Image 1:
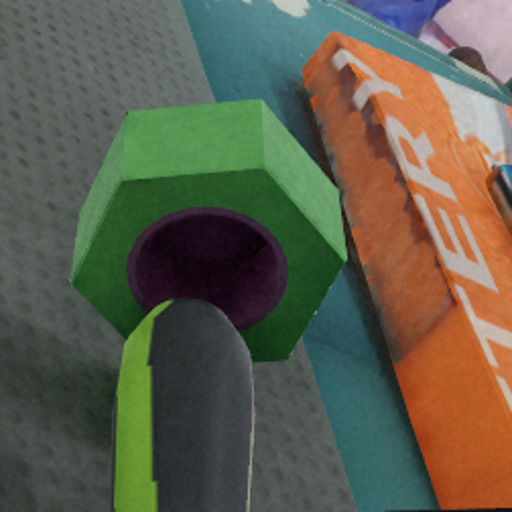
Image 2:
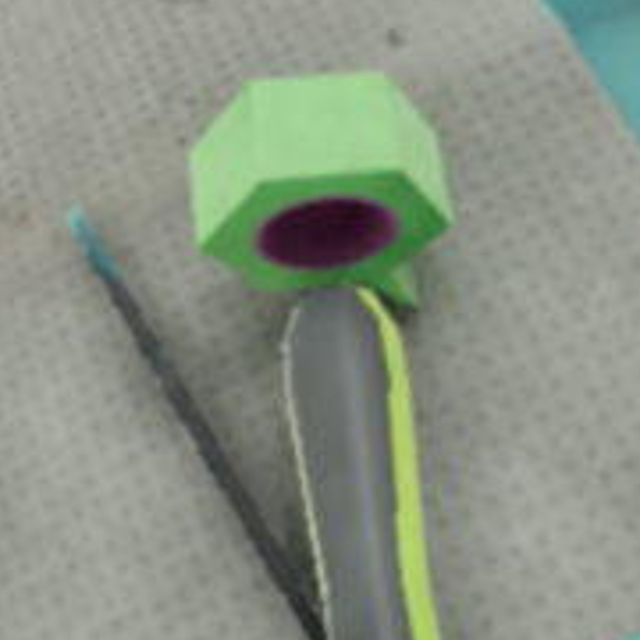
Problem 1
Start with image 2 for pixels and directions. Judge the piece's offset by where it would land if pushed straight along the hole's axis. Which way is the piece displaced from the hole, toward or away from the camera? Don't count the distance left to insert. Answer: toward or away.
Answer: away
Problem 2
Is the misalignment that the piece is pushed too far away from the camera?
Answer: Yes
